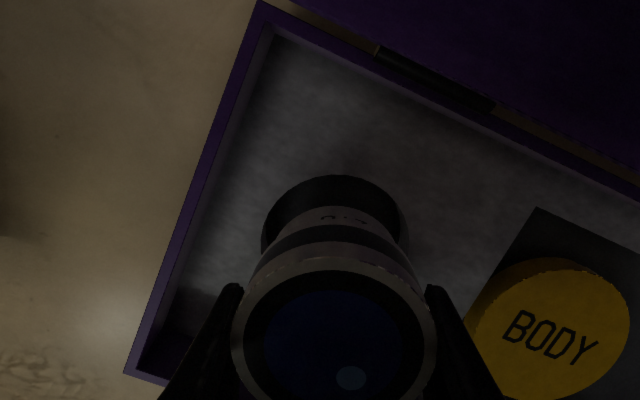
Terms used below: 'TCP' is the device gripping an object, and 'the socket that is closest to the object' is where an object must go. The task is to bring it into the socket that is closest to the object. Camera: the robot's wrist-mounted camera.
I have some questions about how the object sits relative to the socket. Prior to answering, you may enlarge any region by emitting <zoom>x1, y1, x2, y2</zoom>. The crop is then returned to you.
<zoom>160, 80, 480, 400</zoom>
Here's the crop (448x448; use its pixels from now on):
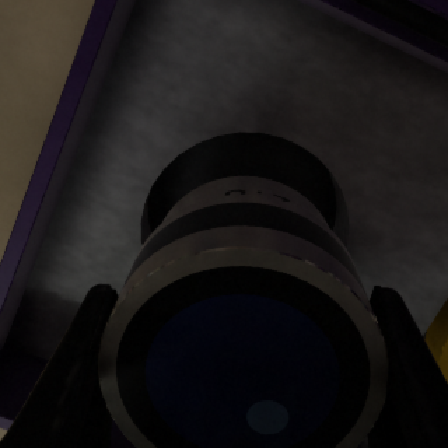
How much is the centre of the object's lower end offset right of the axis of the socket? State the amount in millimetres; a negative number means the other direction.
-1.2
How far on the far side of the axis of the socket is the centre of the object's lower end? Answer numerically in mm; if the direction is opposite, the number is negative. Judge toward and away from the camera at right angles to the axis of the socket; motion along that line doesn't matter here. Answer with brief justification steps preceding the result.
Leading end at [244, 261], socket at [245, 233]
Gap along the axis ≈ 5.1 mm
Pushed straight in, it lands at [243, 252]
Its miss has a component of 18.4 px away from the camera
Scale that way ≈ 3.27 px/mm
Offset = 18.4 / 3.27 = 5.6 mm
So: +5.6
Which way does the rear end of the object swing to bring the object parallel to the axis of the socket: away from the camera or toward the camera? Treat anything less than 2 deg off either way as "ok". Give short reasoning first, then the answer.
Leading end at [244, 261]
30 mm back along its center line: [242, 327]
If it were straight, that would be at [251, 326]
The difference has a component of 0.1 px away from the camera
At about 4.02 px/mm, that's 0.1 / 4.02 = 0.0 mm
Its rear end leans asin(0.0 / 30) = 0° that way
So: ok
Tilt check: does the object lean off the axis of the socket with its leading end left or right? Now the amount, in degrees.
Right, 4 deg
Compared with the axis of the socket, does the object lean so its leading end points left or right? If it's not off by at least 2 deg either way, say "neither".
Right
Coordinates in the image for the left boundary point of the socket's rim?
[141, 246]
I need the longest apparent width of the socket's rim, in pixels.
207 px
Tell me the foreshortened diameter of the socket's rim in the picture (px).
190 px
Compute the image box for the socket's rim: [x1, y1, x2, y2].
[141, 133, 348, 323]
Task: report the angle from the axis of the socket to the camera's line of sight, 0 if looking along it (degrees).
25 deg
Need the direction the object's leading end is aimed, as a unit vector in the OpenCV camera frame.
[0.05, -0.30, 0.95]
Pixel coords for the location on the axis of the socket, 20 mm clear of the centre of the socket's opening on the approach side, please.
[249, 268]
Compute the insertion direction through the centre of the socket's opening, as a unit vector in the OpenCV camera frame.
[-0.02, -0.29, 0.96]
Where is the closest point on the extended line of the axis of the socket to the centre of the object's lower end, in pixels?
[246, 241]
